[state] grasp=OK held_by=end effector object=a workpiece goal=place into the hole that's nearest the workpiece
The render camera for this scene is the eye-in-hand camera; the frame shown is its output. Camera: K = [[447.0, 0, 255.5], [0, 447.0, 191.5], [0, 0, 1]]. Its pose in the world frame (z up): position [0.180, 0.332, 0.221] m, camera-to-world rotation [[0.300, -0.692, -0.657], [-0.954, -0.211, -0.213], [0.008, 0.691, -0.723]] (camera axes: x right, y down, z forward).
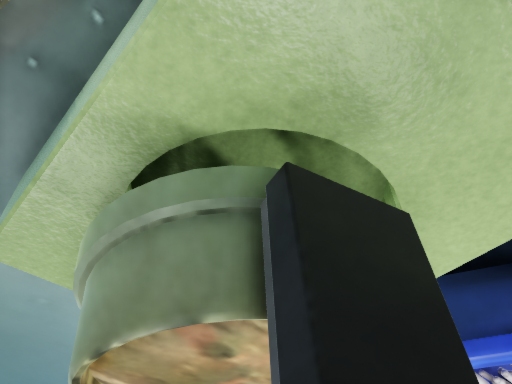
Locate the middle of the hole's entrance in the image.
(259, 243)
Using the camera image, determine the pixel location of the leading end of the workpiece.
(232, 266)
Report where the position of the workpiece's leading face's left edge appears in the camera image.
(85, 273)
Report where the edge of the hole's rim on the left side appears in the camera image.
(118, 242)
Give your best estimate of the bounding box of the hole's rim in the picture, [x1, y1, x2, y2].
[116, 128, 402, 317]
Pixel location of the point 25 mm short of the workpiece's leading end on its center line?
(236, 363)
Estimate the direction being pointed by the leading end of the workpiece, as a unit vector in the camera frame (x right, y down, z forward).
[-0.07, -0.73, 0.68]
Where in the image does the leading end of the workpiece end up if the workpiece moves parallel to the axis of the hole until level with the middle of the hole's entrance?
(233, 244)
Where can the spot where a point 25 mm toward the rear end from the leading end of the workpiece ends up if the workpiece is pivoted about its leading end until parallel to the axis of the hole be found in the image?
(229, 360)
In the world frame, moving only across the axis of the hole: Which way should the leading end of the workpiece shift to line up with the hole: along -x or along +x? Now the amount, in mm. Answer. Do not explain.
+x, 2.5 mm
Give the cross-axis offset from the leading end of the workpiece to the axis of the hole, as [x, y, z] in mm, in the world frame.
[2.5, -6.5, 0.0]
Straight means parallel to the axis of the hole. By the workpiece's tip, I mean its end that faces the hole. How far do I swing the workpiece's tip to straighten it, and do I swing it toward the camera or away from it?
3.6°, away from the camera
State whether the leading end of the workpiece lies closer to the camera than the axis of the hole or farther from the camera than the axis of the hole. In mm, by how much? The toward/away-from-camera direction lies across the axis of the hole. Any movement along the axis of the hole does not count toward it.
farther, 0.6 mm
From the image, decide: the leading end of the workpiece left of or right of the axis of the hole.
left
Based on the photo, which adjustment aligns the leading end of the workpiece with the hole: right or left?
right
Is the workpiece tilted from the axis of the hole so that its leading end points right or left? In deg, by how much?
left, 3.6 degrees
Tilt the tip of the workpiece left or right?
Right
